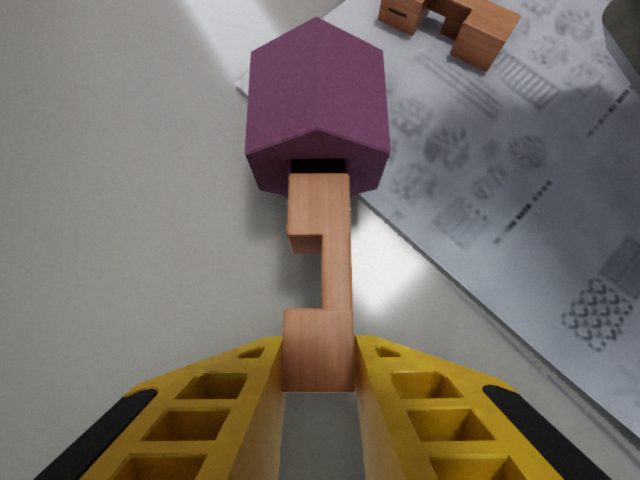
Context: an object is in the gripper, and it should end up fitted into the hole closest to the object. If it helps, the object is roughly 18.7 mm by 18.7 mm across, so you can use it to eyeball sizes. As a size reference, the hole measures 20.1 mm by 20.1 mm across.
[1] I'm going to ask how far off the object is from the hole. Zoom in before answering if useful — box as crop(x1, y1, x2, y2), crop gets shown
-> crop(200, 110, 520, 430)
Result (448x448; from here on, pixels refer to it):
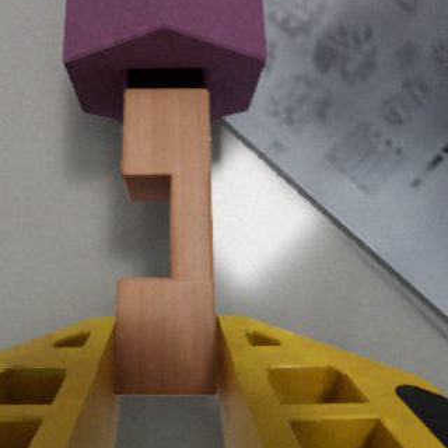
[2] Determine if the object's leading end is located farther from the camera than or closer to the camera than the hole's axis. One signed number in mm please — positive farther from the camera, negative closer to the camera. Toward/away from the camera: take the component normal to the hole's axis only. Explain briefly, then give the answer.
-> Leading end at (167, 107), hole at (165, 89)
Gap along the axis ≈ 4.7 mm
Pushed straight in, it lands at (167, 90)
Its miss has a component of 0.4 px farther from the camera
Scale that way ≈ 1.97 px/mm
Offset = 0.4 / 1.97 = 0.2 mm
So: 0.2
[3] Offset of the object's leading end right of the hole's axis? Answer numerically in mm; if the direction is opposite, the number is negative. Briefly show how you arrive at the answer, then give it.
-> Leading end at (167, 107), hole at (165, 89)
Gap along the axis ≈ 4.7 mm
Pushed straight in, it lands at (167, 90)
Its miss has a component of 1.7 px right
Scale that way ≈ 4.18 px/mm
Offset = 1.7 / 4.18 = 0.4 mm
So: 0.4
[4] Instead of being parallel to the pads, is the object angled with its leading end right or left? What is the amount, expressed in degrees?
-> 1 deg right
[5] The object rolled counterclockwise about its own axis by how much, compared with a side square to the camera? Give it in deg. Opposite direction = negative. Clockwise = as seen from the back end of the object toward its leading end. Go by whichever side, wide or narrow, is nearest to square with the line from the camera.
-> 1
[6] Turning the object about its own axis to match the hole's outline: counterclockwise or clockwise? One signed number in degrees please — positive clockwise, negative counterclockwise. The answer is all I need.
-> 1
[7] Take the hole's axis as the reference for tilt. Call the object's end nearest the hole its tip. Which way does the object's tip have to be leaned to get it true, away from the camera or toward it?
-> Toward
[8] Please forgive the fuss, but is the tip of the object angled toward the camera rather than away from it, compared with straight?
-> No
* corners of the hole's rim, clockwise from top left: (118, 68), (210, 67), (204, 107), (126, 108)
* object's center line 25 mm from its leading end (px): (166, 208)
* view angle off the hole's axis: 62 deg
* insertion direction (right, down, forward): [-0.01, -0.96, 0.29]
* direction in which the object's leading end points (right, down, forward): [0.00, -0.94, 0.35]
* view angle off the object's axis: 61 deg
